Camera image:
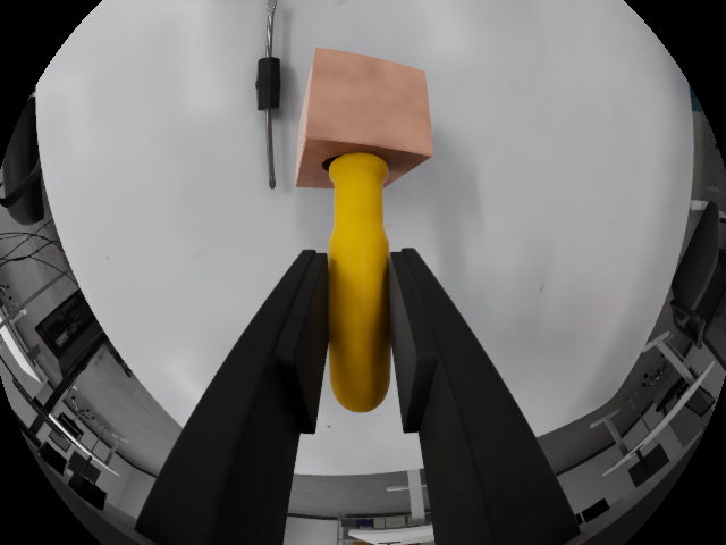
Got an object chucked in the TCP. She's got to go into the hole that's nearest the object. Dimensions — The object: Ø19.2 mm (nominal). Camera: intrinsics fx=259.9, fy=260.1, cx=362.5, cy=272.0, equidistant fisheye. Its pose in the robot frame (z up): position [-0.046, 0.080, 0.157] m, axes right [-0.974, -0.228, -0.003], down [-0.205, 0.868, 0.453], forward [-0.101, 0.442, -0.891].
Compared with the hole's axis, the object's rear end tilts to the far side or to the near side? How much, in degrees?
near side, 10°
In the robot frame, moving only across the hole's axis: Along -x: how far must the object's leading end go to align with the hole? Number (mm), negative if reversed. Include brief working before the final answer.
Move right ≈ -2.3 mm, along [-0.98, -0.21, -0.03]
Move to the far side ≈ 3.4 mm, along [-0.06, 0.41, -0.91]
x: -2.3 × -0.98 + 3.4 × -0.06 = 2.0 mm
So: -2.0
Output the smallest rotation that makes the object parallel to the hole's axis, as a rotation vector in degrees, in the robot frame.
[-10, -2, -1]
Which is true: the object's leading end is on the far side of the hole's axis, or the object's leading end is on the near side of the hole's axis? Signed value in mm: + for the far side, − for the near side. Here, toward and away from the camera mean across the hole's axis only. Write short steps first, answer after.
Leading end at x=358, y=166, hole at x=351, y=166
Gap along the axis ≈ 1.5 mm
Pushed straight in, it lands at x=358, y=162
Its miss has a component of 3.6 px to the near side
Scale that way ≈ 1.06 px/mm
Offset = 3.6 / 1.06 = 3.4 mm
So: -3.4
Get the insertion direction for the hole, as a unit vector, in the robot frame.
[0.20, -0.89, -0.41]
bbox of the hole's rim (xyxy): [321, 154, 381, 175]
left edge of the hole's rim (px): x=321, y=166
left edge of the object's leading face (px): x=329, y=167
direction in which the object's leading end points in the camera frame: [-0.01, -0.99, 0.13]
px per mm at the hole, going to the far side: 1.0
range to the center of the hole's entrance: 9.1 cm
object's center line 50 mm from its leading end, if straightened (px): x=357, y=320
